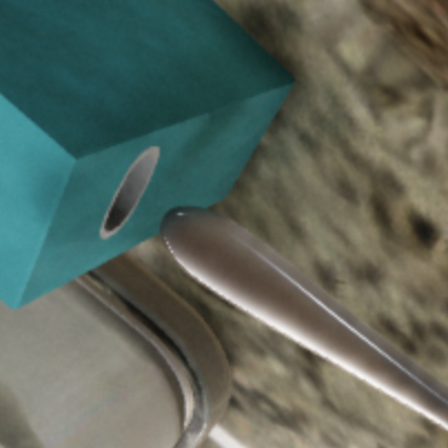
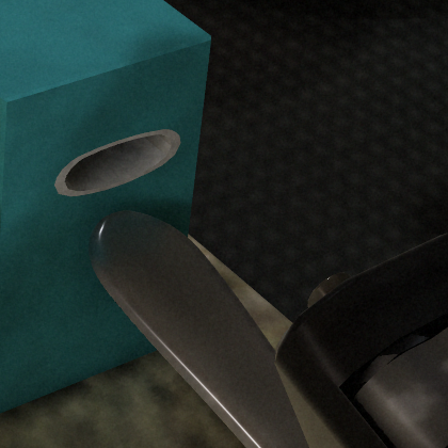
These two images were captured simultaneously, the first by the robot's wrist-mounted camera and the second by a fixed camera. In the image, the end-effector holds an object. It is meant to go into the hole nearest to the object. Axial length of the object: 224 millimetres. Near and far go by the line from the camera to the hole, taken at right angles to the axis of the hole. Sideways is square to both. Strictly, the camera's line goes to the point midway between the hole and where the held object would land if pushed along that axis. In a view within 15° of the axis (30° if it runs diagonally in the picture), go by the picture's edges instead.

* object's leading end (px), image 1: [163, 216]
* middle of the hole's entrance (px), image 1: [129, 194]
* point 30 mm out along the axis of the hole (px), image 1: [251, 301]
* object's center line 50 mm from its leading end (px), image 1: [364, 353]
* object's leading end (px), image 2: [110, 216]
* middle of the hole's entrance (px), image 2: [118, 163]
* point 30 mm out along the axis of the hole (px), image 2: [229, 258]
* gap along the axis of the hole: 4.8 mm
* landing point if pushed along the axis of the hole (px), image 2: [93, 201]
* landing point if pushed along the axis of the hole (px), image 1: [144, 199]

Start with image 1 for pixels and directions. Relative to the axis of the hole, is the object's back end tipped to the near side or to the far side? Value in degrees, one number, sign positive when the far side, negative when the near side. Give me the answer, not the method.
9.4

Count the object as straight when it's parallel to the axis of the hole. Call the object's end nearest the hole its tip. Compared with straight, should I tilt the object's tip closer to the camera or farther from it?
Farther from the camera.

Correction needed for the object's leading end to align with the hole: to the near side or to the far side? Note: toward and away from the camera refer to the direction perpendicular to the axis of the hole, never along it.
near side

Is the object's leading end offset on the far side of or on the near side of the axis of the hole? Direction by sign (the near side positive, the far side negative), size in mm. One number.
-7.7

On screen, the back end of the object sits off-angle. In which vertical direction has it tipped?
Up

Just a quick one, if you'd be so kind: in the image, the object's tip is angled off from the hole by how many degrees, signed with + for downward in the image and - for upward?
+7.7°
